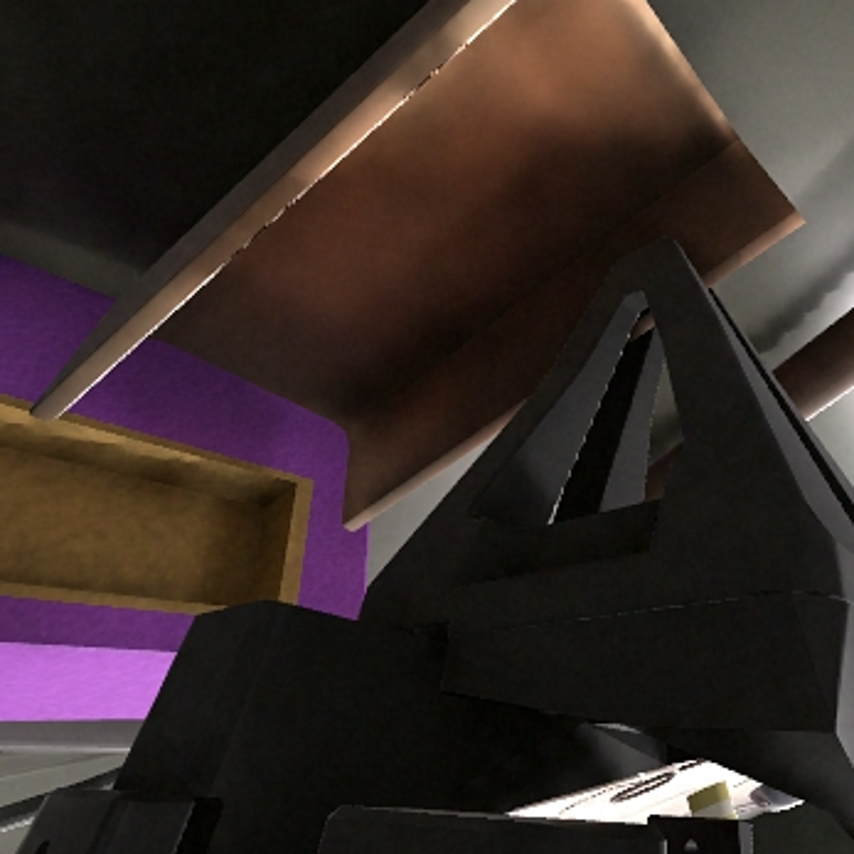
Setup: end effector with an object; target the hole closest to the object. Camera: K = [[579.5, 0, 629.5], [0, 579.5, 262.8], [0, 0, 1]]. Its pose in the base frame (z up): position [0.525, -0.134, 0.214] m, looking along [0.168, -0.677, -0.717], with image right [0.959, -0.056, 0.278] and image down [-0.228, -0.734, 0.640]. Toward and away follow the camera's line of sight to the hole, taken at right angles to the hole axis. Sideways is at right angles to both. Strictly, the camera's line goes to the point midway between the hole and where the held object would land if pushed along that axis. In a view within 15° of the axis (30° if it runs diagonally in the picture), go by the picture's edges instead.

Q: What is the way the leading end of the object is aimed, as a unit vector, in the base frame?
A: [-0.85, -0.53, -0.02]
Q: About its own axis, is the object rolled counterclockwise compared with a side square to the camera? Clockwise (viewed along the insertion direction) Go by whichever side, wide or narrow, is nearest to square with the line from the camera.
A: yes
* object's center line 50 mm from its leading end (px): (392, 301)
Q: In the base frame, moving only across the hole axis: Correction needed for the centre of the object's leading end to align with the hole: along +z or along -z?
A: +z
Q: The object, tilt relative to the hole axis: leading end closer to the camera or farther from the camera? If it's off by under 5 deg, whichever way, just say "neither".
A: neither
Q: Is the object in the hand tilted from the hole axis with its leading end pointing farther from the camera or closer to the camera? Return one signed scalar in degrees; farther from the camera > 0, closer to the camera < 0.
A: 1
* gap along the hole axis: 17.7 mm
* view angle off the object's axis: 42 deg
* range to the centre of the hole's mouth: 16.7 cm
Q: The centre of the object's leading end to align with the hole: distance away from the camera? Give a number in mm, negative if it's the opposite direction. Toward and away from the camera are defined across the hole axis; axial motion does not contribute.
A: -17.1
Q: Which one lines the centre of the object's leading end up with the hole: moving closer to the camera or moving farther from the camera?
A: closer
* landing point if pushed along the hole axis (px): (195, 461)
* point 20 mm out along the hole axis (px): (189, 462)
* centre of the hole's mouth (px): (131, 511)
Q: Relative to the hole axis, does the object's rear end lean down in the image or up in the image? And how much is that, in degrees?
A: down, 1 deg
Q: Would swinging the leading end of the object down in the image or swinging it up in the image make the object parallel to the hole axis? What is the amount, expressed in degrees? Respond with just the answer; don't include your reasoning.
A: down, 1 deg
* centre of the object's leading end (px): (241, 422)
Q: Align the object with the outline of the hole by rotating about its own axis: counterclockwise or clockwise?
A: counterclockwise
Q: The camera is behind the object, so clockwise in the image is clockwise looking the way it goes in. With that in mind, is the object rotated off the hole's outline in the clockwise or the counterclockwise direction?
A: It's rotated off in the clockwise direction.
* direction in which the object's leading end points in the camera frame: [-0.79, 0.57, 0.23]
